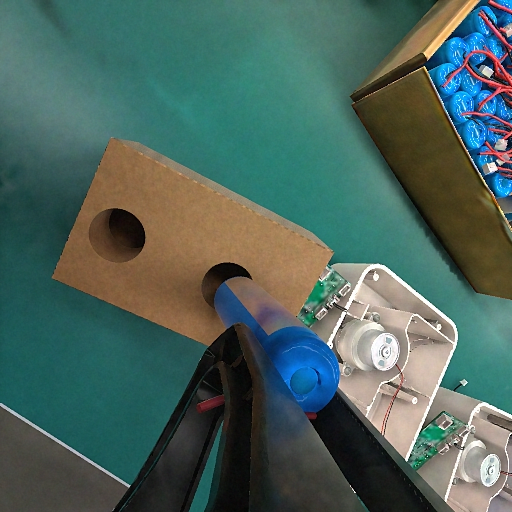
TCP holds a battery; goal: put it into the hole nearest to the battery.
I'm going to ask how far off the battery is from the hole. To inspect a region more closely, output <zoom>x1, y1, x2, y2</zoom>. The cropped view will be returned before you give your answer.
<zoom>140, 240, 330, 430</zoom>
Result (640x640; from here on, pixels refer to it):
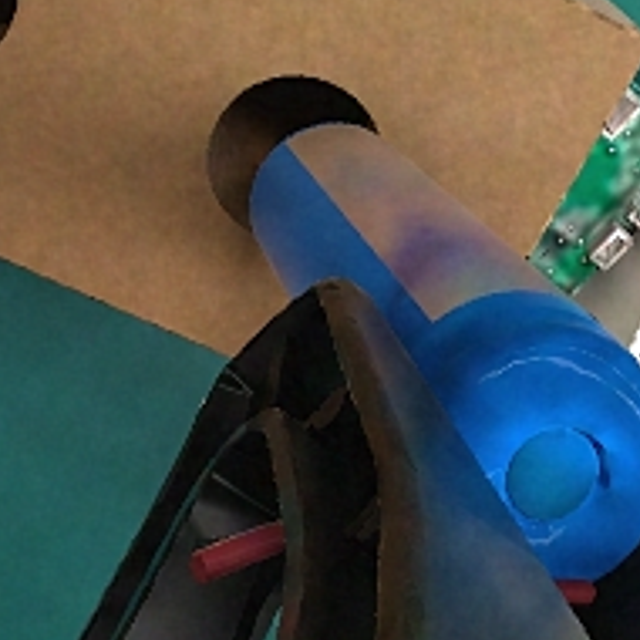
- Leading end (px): (329, 200)
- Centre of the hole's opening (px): (295, 160)
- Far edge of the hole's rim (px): (297, 243)
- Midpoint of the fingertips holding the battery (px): (427, 408)
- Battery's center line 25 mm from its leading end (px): (386, 271)
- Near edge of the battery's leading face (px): (325, 120)
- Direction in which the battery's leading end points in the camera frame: [-0.26, -0.16, 0.95]
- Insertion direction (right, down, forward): [-0.07, -0.25, 0.97]
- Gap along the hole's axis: 3.3 mm
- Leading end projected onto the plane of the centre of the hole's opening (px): (328, 190)
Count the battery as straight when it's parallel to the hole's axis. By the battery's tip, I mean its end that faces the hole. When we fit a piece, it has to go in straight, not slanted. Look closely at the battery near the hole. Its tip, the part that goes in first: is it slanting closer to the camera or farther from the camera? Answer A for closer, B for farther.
B
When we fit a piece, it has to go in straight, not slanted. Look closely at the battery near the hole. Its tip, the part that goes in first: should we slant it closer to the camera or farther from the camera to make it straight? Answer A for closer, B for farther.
A
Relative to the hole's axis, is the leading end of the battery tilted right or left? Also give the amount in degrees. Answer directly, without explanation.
Left, 11.2°
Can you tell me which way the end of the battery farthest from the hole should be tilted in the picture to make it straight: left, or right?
Left
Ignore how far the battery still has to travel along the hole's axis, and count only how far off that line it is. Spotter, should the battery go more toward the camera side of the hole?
Yes
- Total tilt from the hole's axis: 12.2°
